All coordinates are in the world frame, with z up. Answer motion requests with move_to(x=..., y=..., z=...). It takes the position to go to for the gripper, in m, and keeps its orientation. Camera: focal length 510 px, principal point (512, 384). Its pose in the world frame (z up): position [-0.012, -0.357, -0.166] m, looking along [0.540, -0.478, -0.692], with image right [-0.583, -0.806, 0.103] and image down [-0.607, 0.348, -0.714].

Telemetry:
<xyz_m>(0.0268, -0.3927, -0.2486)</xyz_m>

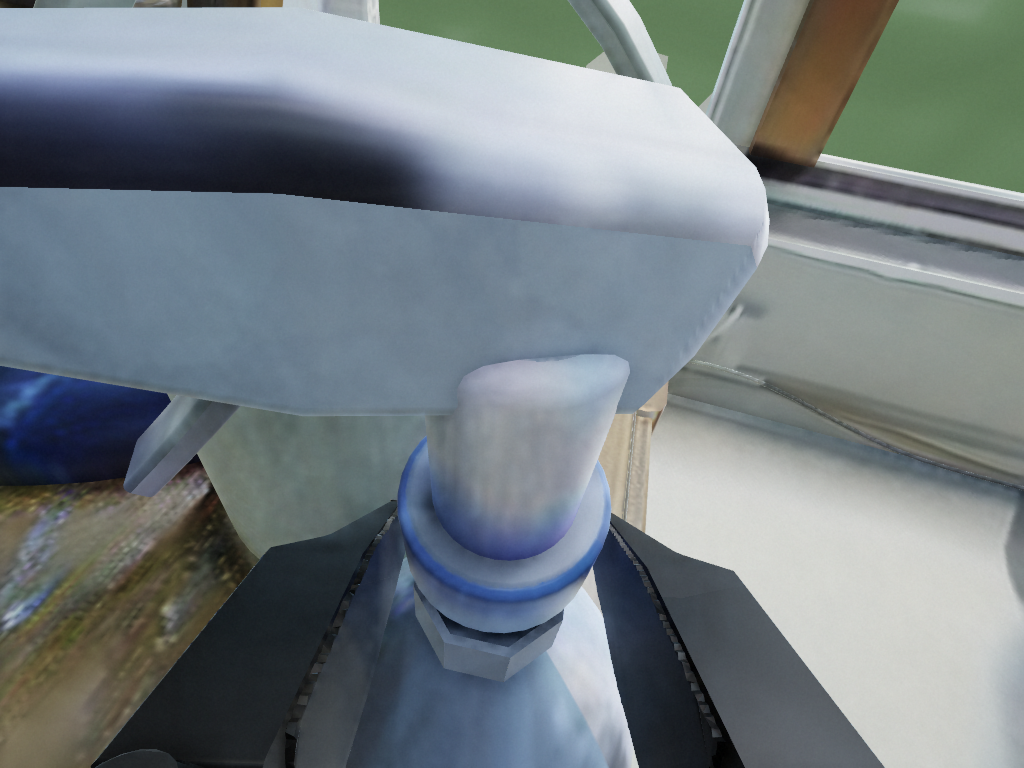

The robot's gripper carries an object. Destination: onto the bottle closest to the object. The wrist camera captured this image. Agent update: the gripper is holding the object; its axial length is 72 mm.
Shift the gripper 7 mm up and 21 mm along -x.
move_to(x=0.0058, y=-0.3927, z=-0.2416)

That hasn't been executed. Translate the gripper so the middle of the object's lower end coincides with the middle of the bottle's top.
move_to(x=0.0227, y=-0.3890, z=-0.2526)
